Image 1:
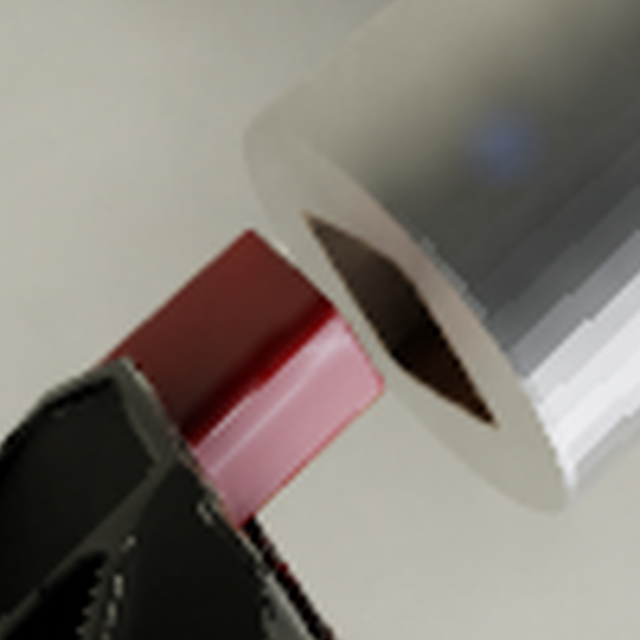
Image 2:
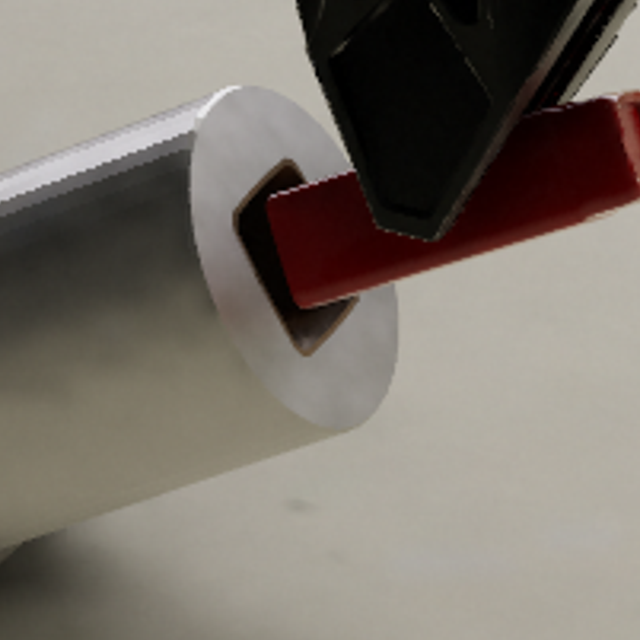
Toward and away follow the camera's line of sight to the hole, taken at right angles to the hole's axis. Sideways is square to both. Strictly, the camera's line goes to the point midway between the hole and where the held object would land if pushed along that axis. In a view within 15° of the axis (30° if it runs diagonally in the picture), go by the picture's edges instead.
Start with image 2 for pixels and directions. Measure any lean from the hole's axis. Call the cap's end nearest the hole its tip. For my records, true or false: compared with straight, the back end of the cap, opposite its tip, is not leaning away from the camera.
False

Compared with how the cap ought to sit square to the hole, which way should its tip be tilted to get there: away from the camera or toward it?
Away from the camera

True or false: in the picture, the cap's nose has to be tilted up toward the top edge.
False

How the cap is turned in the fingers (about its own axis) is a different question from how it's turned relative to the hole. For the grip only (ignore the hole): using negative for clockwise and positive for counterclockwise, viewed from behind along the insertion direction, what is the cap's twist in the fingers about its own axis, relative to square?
-9°

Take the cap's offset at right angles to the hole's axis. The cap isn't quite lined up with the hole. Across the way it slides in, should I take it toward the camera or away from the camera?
away

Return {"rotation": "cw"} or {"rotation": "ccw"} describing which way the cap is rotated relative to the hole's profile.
{"rotation": "cw"}

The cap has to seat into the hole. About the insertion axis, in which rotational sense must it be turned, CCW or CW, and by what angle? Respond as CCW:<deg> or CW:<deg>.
CCW:18
